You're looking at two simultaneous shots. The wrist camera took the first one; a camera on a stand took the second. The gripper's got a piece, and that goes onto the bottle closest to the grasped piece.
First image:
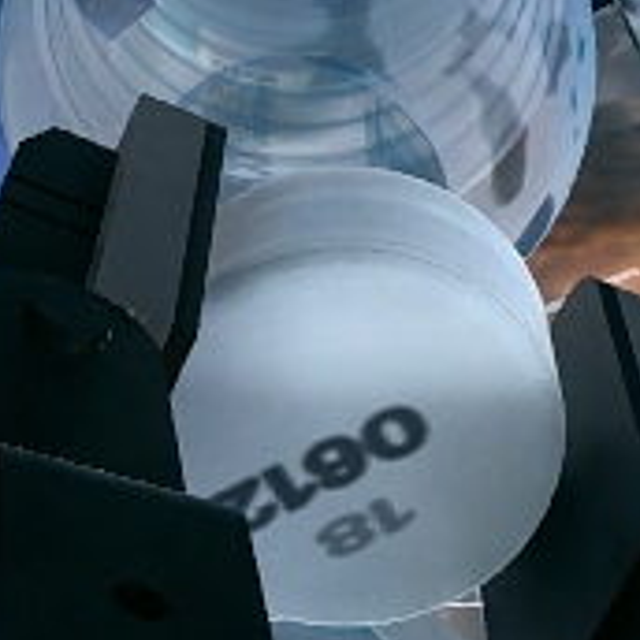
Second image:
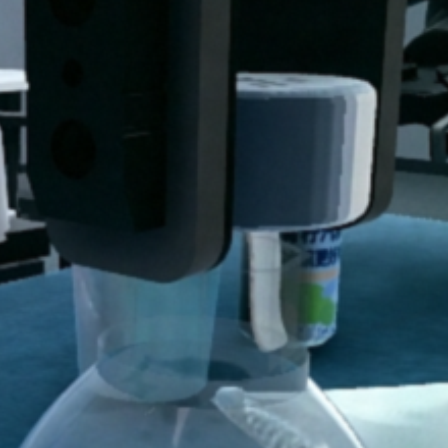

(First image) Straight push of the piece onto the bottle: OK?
No. Shift the piece 0.0040 m to the left and 0.0030 m nearer to the camera. Then slide it straight on.
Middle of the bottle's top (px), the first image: (291, 282)
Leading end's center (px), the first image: (344, 344)
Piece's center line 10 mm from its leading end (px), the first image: (345, 409)
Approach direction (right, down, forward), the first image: [0.00, -0.41, 0.91]
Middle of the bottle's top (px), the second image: (204, 249)
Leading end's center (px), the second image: (236, 209)
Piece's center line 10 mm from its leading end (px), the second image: (240, 129)
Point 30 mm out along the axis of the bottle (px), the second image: (215, 0)
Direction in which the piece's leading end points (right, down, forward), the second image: [0.01, 0.98, 0.22]
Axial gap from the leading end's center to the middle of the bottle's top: 0.0046 m
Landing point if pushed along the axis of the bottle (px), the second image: (235, 245)
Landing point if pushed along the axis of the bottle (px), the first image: (343, 316)
